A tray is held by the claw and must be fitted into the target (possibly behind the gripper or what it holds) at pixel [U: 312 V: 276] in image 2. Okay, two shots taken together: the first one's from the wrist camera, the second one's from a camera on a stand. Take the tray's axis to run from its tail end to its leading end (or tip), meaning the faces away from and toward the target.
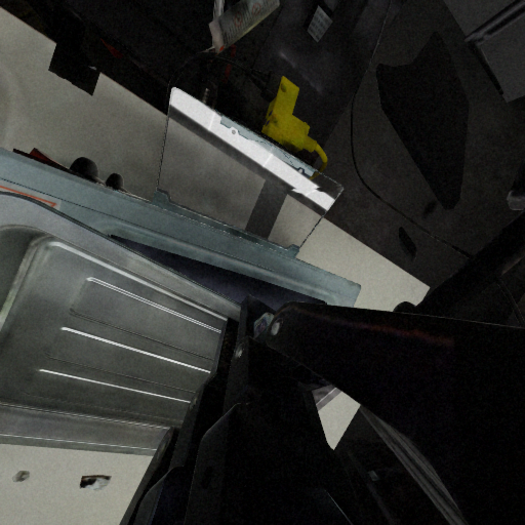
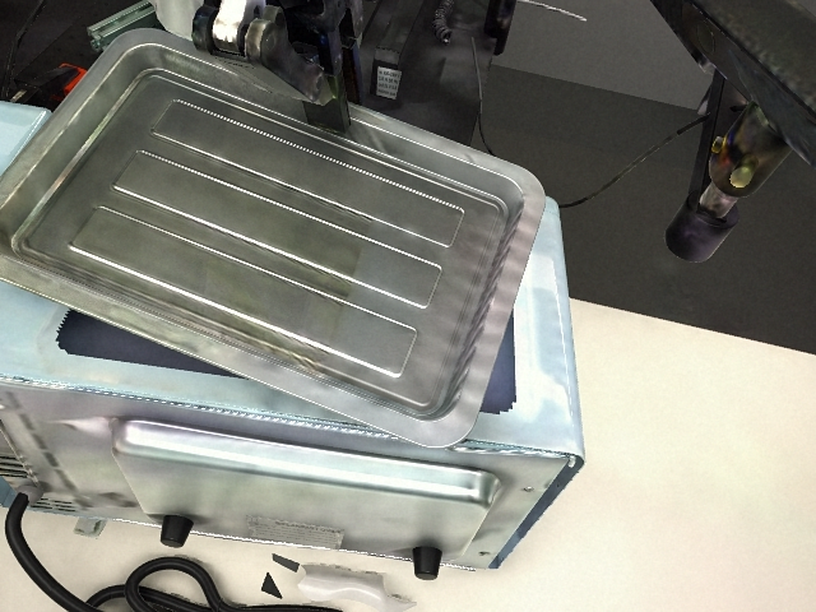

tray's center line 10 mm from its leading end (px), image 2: [276, 215]
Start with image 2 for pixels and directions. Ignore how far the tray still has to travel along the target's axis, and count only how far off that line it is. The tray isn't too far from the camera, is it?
No, it isn't.
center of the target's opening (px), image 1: [213, 340]
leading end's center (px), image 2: [277, 226]
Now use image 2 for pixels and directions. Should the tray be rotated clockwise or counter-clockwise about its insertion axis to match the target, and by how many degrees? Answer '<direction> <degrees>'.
counter-clockwise 14
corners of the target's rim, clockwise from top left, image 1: [96, 227], [332, 302], [284, 408], [49, 392]
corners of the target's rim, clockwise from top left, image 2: [148, 160], [510, 218], [516, 420], [48, 354]
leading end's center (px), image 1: [188, 376]
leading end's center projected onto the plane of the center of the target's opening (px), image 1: [193, 342]
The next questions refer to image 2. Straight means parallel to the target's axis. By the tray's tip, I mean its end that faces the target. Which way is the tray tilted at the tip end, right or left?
Right
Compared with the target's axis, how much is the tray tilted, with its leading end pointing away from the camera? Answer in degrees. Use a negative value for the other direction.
13
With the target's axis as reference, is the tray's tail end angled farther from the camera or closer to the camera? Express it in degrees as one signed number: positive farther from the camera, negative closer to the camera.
-13
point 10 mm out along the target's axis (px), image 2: [313, 264]
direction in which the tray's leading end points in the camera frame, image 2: [-0.13, 0.42, 0.90]
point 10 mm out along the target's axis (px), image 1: [213, 347]
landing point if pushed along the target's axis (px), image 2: [278, 279]
